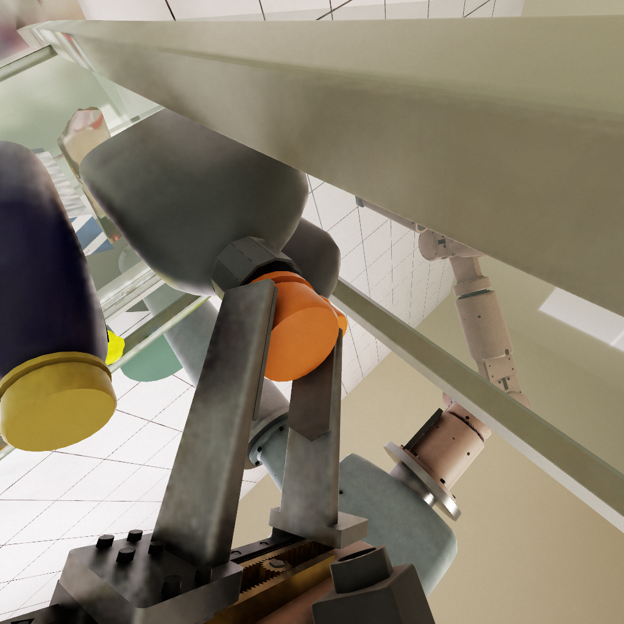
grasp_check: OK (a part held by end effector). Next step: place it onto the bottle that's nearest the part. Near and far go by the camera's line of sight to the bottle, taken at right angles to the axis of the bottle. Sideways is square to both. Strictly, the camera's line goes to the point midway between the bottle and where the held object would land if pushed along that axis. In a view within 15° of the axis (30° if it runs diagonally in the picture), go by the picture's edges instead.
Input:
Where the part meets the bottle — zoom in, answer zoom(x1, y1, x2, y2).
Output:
zoom(150, 220, 330, 400)
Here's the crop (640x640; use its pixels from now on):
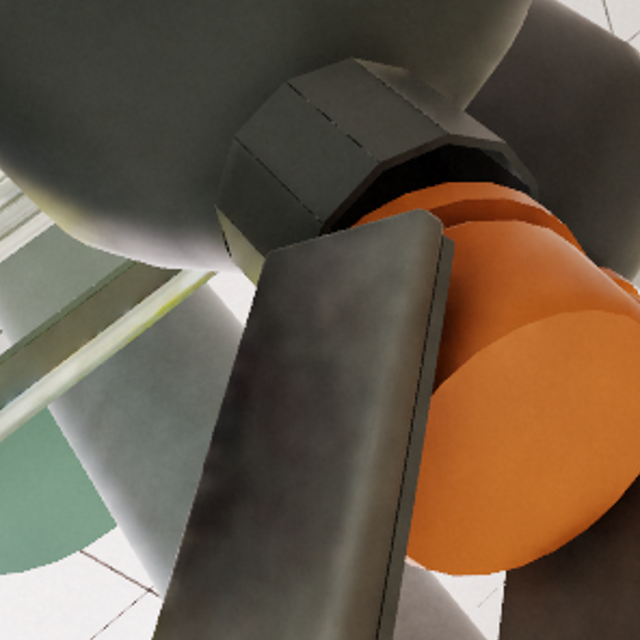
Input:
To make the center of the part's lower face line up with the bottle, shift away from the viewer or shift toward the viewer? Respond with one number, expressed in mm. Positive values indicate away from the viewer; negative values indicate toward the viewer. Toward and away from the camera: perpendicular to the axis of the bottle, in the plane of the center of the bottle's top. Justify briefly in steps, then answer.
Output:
Leading end at (437, 329), bottle at (429, 265)
Gap along the axis ≈ 5.2 mm
Pushed straight on, it lands at (417, 310)
Its miss has a component of 22.7 px away from the viewer
Scale that way ≈ 4.71 px/mm
Offset = 22.7 / 4.71 = 4.8 mm
Answer: -4.8
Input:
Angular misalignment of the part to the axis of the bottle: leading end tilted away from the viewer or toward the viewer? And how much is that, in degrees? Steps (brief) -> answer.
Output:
Leading end at (437, 329)
20 mm back along its center line: (506, 412)
If it were straight, that would be at (523, 413)
The difference has a component of 11.6 px toward the viewer
At about 4.23 px/mm, that's 11.6 / 4.23 = 2.7 mm
Its tail end leans asin(2.7 / 20) = 8° that way, so its leading end points away from the viewer
Answer: 8° away
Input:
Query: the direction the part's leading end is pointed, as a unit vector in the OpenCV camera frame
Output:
[-0.53, -0.52, 0.67]
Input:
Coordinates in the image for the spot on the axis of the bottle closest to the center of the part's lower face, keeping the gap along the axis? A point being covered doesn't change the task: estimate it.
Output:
(449, 284)
